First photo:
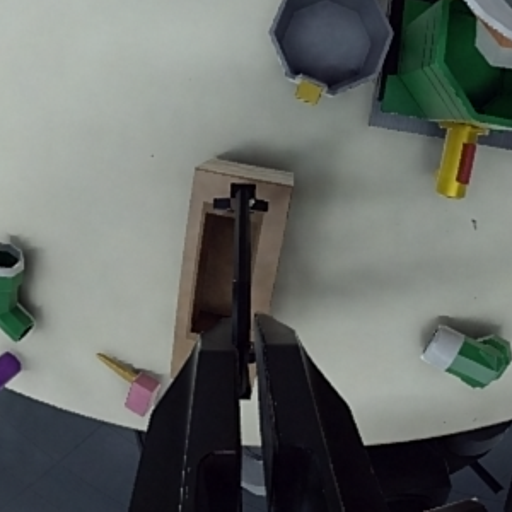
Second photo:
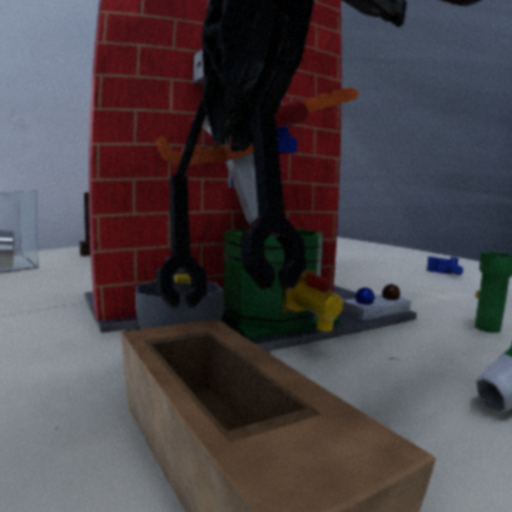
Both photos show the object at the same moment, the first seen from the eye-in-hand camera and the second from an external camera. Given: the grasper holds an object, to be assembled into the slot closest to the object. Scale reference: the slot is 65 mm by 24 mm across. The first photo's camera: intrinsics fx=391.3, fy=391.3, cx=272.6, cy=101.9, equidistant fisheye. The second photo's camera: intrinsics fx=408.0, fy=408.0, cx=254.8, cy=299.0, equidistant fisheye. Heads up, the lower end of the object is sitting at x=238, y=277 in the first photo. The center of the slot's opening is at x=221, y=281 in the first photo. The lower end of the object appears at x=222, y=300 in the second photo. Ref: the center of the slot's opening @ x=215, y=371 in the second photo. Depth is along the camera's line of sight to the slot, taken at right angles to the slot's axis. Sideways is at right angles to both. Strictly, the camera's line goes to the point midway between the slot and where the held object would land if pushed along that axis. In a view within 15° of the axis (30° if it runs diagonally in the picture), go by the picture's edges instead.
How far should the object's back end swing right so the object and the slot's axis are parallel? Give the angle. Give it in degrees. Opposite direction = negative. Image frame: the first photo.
-1
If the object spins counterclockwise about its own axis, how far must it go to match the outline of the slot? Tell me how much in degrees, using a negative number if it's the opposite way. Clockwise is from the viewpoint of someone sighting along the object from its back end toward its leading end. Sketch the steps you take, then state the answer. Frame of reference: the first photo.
Across its leading end, its midline runs from x=223, y=277 to x=252, y=278
Matched to the slot, that would run from x=224, y=275 to x=252, y=280
So it's rolled about 8° counterclockwise
Answer: -8
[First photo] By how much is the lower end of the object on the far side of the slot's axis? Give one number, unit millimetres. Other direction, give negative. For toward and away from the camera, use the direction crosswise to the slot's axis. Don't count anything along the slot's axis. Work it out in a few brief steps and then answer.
The first photo: leading end at x=238, y=277, slot at x=221, y=281
The second photo: leading end at x=222, y=300, slot at x=215, y=371
Let g be the gap along the axis, d the offset away from the first photo's camera, and s the offset to the right in the first photo
s ≈ 6.0 mm
In the first photo it looks -4.3 mm out along the axis: 0.45 g + 0.89 d - 0.03 s = -4.3
In the second photo it looks 24.3 mm out along the axis: 0.91 g - 0.41 d + 0.1 s = 24.3
Solving: g = 19.5 mm, d = -14.5 mm
Answer: -14.5
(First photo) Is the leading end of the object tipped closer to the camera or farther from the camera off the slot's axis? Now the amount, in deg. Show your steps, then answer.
Leading end at x=238, y=277
50 mm back along its center line: x=239, y=292
If it were straight, that would be at x=214, y=343
The difference has a component of 50.6 px closer to the camera
At about 2.87 px/mm, that's 50.6 / 2.87 = 17.6 mm
Its back end leans asin(17.6 / 50) = 21° that way, so its leading end points farther from the camera
Answer: 21 deg farther
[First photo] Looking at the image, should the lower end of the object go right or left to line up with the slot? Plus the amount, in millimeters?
6.0 mm left
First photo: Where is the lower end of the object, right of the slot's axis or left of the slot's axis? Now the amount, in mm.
6.0 mm right
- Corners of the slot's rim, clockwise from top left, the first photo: x=205, y=211, x=258, y=222, x=237, y=342, x=189, y=332
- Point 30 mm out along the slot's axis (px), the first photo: x=208, y=311
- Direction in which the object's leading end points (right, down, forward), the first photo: [-0.09, 0.35, 0.93]
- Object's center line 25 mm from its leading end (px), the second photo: x=218, y=229
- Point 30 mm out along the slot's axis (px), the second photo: x=215, y=279
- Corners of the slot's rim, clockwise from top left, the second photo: x=151, y=344, x=209, y=335, x=306, y=408, x=227, y=431
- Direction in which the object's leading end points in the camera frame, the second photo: [0.07, 0.99, -0.09]
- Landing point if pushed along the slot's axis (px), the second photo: x=222, y=353
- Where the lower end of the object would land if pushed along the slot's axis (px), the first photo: x=244, y=260
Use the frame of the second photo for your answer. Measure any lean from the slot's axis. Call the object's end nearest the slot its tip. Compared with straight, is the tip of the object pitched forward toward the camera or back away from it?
The tip is pitched forward toward the camera.
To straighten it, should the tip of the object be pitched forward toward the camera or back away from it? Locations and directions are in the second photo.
The tip should be pitched back away from the camera.
